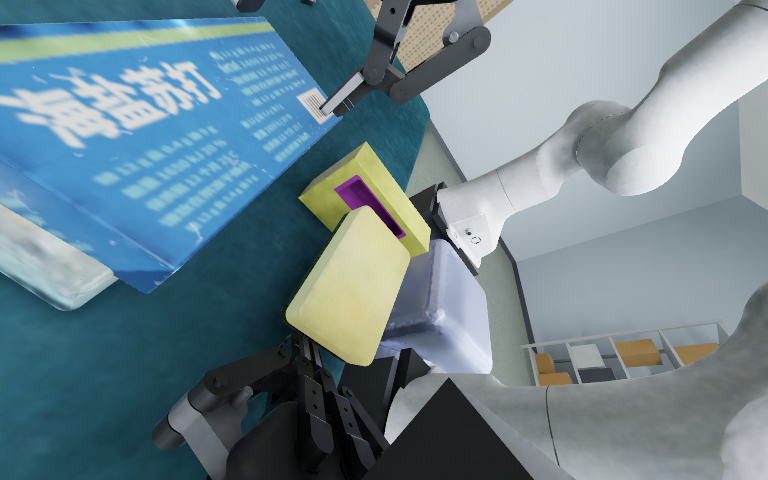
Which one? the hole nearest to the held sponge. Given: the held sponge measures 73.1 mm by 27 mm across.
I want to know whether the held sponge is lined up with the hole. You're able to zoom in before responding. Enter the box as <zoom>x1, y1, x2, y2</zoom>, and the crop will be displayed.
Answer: <zoom>250, 110, 480, 340</zoom>
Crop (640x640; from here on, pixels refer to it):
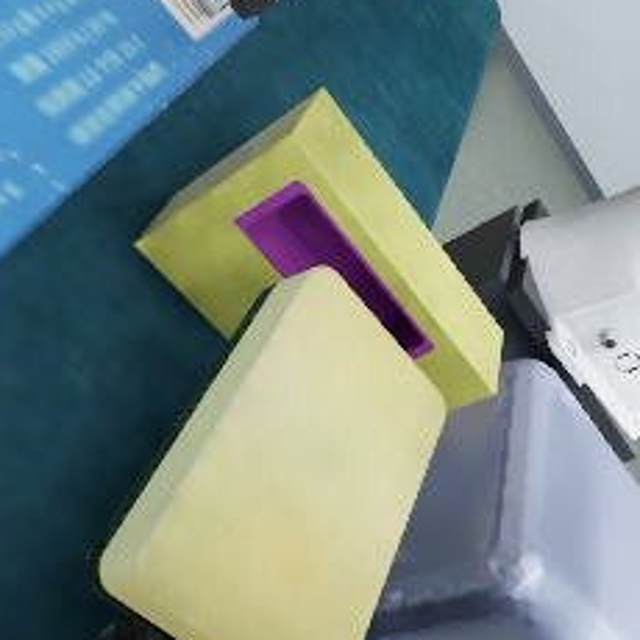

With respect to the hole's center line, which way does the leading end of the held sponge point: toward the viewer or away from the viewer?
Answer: toward

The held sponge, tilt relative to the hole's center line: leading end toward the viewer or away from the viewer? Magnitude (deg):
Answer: 11° toward

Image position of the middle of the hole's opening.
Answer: x=338, y=287

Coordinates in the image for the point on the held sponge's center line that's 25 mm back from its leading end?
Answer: x=336, y=397

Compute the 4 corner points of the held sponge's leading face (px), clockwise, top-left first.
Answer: x=276, y=284, x=331, y=261, x=448, y=397, x=391, y=409

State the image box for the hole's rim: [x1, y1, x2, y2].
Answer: [244, 190, 426, 368]

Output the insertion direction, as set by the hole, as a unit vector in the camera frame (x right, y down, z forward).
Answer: [0.20, -0.65, 0.73]

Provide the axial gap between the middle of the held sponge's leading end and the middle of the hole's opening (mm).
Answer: 29.4

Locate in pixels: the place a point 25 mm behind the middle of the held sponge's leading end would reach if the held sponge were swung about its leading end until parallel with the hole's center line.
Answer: x=347, y=392

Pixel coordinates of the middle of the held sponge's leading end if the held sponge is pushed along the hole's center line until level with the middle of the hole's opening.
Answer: x=380, y=293
